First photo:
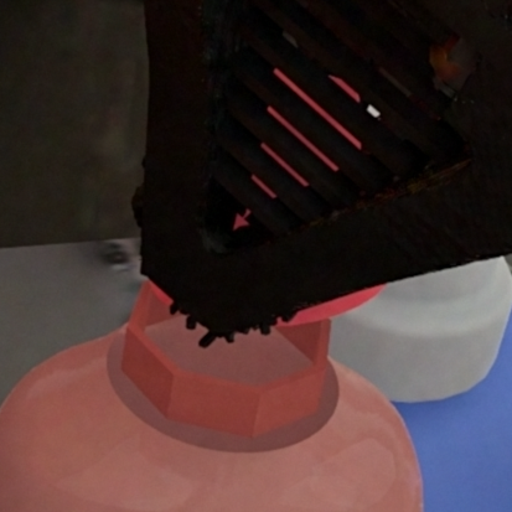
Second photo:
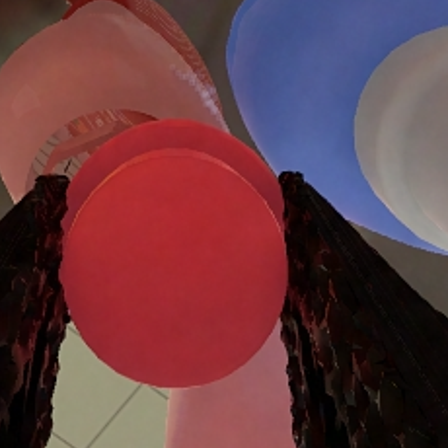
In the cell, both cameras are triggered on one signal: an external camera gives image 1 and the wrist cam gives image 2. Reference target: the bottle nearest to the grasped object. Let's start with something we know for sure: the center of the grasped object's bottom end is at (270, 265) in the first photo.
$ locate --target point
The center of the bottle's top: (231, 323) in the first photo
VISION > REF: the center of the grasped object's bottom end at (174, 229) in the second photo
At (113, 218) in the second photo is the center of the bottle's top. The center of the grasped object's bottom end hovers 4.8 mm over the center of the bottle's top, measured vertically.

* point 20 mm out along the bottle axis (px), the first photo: (252, 205)
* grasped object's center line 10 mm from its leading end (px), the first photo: (266, 204)
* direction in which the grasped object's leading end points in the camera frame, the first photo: [0.08, 0.94, 0.34]
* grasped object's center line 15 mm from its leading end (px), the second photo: (174, 249)
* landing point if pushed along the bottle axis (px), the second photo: (173, 217)
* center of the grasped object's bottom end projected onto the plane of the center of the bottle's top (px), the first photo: (264, 291)
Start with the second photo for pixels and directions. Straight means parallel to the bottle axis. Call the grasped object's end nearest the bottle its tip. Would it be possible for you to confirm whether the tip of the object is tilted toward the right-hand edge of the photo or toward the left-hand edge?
It is tilted toward the right-hand edge.
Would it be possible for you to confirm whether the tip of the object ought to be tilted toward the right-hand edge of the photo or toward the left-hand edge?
It ought to be tilted toward the left-hand edge.
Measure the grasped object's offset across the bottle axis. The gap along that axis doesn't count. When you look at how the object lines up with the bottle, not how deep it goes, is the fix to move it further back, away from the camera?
Yes
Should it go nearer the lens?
No
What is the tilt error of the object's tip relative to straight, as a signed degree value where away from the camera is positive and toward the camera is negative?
+14°
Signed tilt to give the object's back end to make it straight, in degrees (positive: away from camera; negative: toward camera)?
+14°
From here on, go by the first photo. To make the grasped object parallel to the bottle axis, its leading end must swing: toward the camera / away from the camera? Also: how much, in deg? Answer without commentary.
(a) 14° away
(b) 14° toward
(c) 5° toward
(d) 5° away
d
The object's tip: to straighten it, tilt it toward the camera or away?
Away, by 5°.
